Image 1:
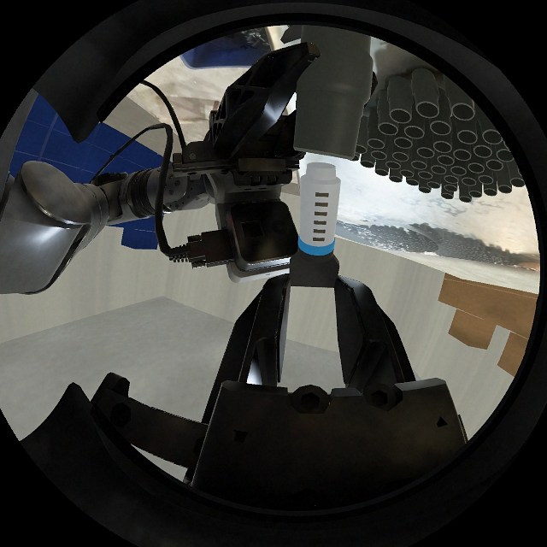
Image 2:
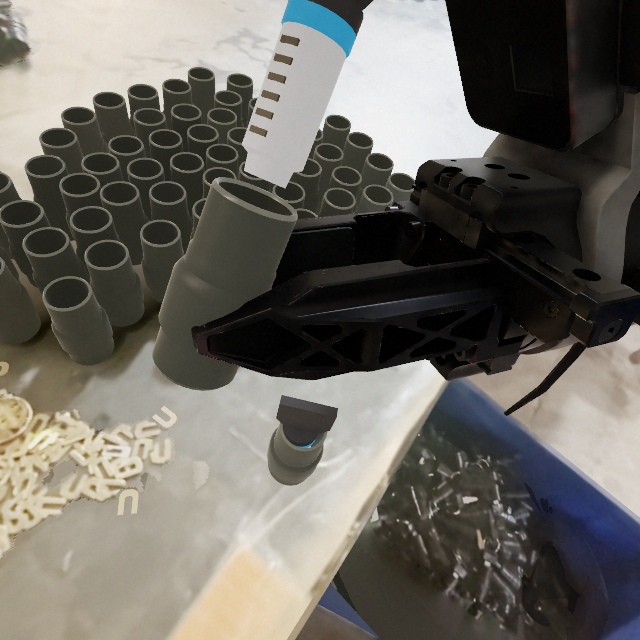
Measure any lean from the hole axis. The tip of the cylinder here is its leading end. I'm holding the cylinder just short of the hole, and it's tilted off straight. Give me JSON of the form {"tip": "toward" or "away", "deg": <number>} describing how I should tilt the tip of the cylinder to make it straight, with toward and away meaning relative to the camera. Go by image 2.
{"tip": "away", "deg": 9.3}
